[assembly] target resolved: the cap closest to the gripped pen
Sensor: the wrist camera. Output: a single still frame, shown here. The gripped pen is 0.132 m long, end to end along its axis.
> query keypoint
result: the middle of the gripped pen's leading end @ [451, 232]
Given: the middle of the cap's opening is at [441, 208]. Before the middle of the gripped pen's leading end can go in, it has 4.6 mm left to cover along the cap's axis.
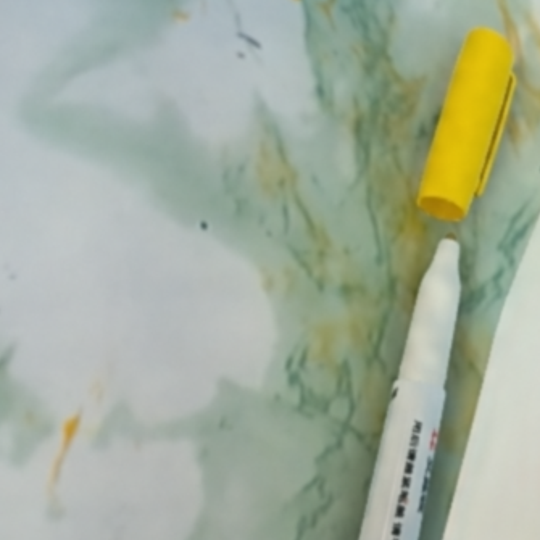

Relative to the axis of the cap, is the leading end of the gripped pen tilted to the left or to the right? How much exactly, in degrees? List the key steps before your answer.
Leading end at [451, 232]
50 mm back along its center line: [401, 478]
If it were straight, that would be at [381, 473]
The difference has a component of 20.4 px to the right
At about 5.46 px/mm, that's 20.4 / 5.46 = 3.7 mm
Its back end leans asin(3.7 / 50) = 4° that way, so its leading end points to the left
Final answer: 4 degrees left
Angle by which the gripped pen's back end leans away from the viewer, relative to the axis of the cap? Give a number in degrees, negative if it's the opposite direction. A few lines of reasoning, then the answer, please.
If it were straight, the gripped pen would be seen about 66° from end-on
It's seen about 66° from end-on
Its back end leans 66 - 66 = 0°
Final answer: 0
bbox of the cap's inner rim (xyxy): [419, 197, 463, 220]
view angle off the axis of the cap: 65 degrees
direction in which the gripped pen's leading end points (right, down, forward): [0.19, -0.93, 0.32]
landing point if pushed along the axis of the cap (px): [457, 213]
